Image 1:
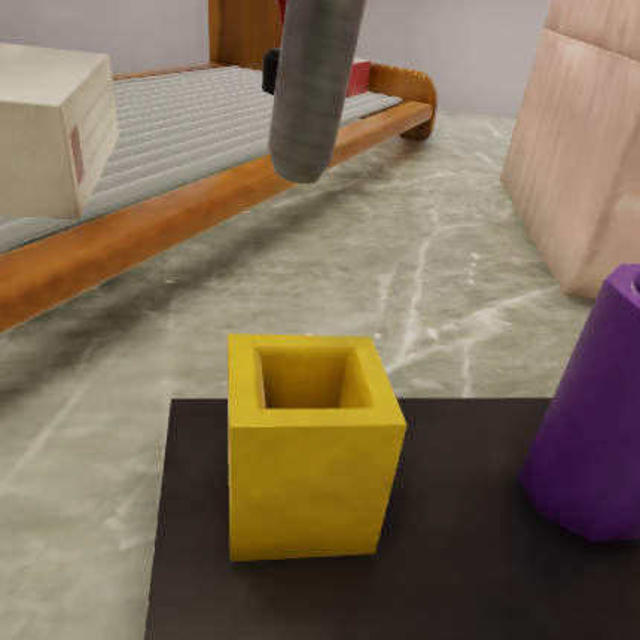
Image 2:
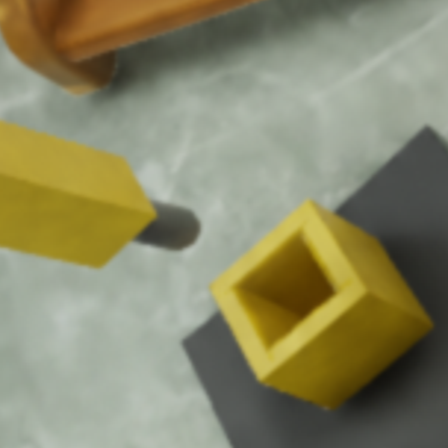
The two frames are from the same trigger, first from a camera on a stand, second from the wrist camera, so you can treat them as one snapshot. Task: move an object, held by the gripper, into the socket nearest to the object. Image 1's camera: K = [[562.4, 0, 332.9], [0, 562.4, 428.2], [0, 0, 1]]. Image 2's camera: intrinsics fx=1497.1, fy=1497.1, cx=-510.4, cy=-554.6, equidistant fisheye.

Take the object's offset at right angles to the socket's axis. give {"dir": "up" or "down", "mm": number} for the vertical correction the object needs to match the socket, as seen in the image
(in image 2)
{"dir": "down", "mm": 1}
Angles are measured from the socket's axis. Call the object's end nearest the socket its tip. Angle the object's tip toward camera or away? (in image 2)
toward
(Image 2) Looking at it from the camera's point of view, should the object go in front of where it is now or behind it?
front
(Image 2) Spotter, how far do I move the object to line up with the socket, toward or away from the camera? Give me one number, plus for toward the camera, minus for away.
+4 mm
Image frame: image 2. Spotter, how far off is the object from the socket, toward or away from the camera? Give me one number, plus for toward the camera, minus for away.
-4 mm
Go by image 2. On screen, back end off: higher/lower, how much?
Lower, 8°
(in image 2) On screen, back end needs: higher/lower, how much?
Higher, 8°
